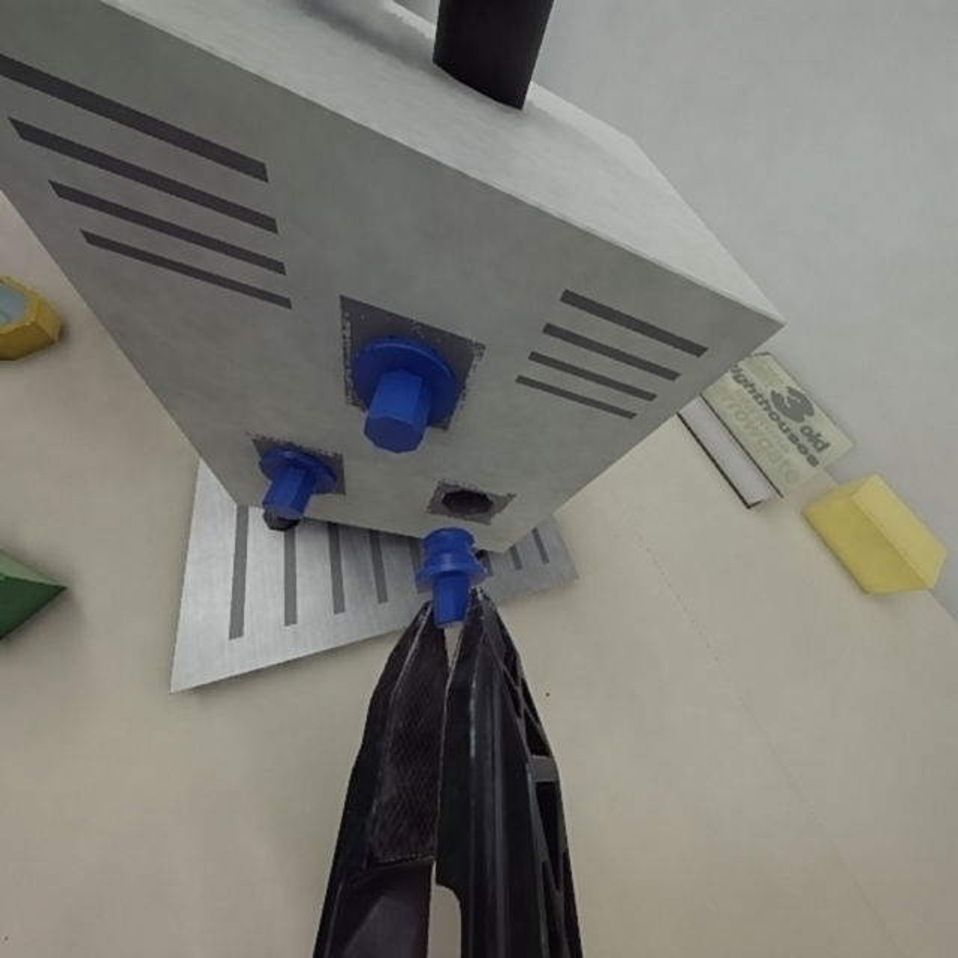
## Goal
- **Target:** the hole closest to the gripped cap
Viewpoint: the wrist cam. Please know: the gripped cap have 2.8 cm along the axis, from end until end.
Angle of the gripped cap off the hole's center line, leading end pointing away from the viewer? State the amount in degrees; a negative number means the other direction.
2
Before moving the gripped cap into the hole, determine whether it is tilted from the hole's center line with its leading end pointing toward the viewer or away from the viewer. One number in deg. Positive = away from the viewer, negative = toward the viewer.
2
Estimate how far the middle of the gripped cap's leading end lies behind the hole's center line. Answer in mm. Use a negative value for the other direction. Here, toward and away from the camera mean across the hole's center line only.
-1.4
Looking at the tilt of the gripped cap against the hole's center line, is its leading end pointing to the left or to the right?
left
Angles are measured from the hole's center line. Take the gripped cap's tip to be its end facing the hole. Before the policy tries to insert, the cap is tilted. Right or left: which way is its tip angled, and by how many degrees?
Left, 11 degrees
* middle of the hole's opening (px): x=467, y=504
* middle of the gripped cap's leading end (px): x=447, y=536
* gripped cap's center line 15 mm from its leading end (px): x=451, y=580
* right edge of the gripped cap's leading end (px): x=472, y=534
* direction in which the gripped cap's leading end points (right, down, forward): [-0.13, -0.82, 0.55]
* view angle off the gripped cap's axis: 66°
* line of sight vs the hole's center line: 62°
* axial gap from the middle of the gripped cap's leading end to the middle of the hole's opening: 13.8 mm
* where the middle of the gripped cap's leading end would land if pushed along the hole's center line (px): x=452, y=501
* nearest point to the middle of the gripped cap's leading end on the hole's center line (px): x=463, y=539
